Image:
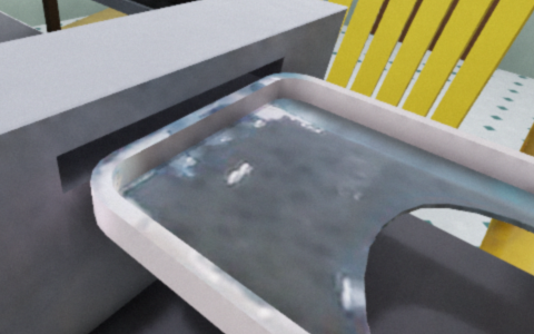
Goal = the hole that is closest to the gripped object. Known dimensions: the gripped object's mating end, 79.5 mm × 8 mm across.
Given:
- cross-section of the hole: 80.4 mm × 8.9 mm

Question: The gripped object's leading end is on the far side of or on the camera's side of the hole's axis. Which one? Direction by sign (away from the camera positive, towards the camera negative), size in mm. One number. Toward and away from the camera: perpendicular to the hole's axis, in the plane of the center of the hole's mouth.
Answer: +1.3
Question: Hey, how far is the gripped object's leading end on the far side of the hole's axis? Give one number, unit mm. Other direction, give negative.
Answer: +1.3
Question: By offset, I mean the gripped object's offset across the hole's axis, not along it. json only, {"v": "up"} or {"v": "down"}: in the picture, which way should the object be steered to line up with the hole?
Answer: {"v": "up"}
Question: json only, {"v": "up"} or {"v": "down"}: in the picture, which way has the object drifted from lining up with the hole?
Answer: {"v": "down"}
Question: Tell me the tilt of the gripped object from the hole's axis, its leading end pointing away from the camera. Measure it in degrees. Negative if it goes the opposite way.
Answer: 0
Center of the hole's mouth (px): (197, 110)
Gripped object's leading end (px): (201, 122)
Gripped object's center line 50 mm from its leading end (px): (400, 223)
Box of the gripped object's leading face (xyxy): [90, 71, 276, 193]
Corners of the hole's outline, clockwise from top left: (56, 156), (284, 56), (277, 84), (62, 193)
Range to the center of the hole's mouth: 9.8 cm
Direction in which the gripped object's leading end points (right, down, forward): [-0.73, -0.49, 0.48]
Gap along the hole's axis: 1.7 mm
